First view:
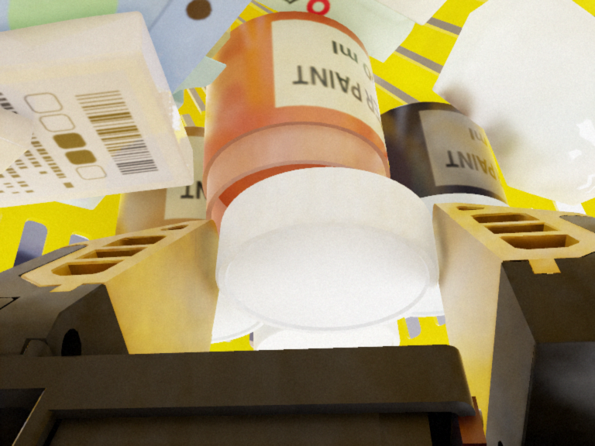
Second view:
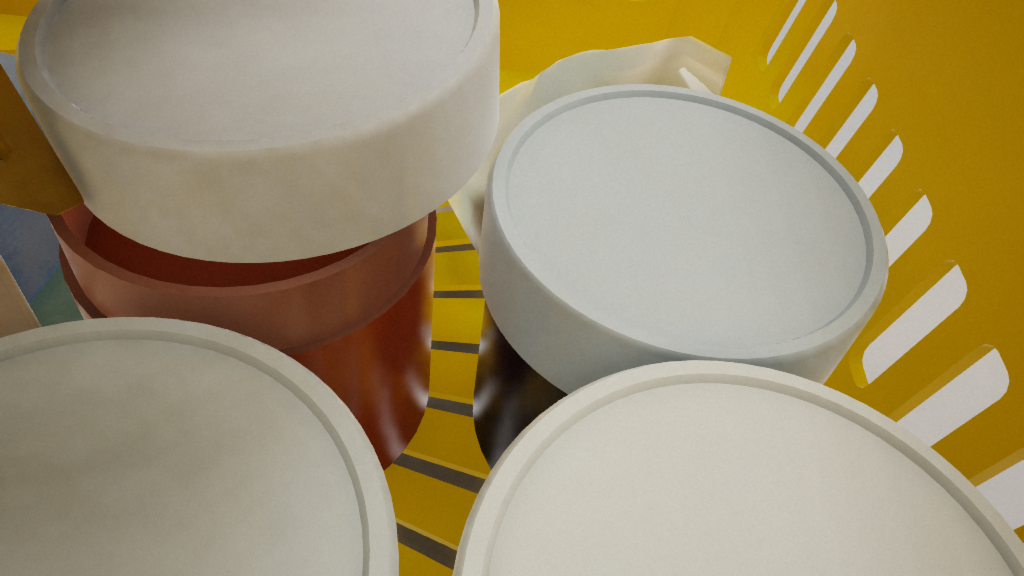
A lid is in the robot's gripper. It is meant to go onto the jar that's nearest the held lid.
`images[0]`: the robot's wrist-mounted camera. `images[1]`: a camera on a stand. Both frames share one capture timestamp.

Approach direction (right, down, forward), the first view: [-0.05, -0.83, 0.55]
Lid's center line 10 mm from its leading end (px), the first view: [326, 268]
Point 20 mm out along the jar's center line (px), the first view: [303, 286]
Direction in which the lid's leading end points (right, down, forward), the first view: [0.02, -0.81, 0.59]
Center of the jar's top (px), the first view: [298, 218]

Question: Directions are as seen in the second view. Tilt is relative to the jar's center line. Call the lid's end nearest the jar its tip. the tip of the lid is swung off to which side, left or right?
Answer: right

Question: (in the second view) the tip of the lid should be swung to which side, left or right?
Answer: left

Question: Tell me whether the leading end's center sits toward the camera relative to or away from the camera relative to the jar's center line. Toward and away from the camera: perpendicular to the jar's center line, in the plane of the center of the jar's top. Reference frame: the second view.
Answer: Away
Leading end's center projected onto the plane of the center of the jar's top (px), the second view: [294, 144]
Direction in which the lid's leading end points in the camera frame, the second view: [-0.02, 0.66, 0.75]

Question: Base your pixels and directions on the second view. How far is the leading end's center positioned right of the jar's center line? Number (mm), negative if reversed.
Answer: 6.5

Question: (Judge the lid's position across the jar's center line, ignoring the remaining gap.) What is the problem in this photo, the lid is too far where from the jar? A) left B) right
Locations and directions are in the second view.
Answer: B
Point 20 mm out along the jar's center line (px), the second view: [219, 18]
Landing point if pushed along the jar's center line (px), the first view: [324, 219]
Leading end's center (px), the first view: [325, 235]
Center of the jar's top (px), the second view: [245, 156]
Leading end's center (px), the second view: [290, 112]
